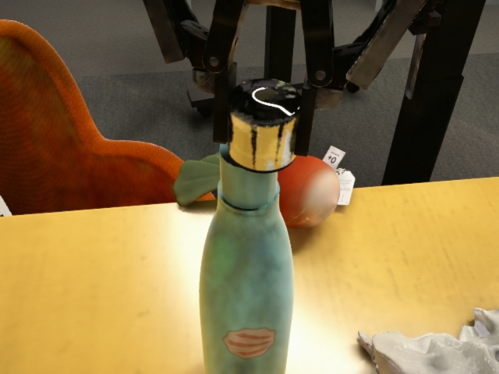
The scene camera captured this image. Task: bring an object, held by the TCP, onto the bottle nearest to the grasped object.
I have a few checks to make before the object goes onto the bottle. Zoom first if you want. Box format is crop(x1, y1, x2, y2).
crop(190, 90, 330, 230)
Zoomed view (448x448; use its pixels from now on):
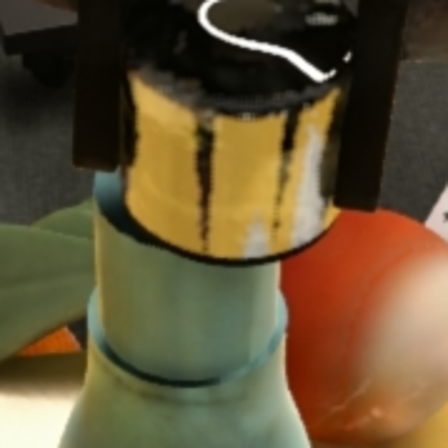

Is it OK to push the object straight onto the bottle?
Not yet. Move the object 7.3 mm to the left and 4.2 mm away from the viewer. Then push it straight on.
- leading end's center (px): [232, 191]
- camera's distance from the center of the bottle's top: 31.5 cm
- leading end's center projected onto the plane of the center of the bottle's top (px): [231, 203]
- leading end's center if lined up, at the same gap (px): [188, 173]
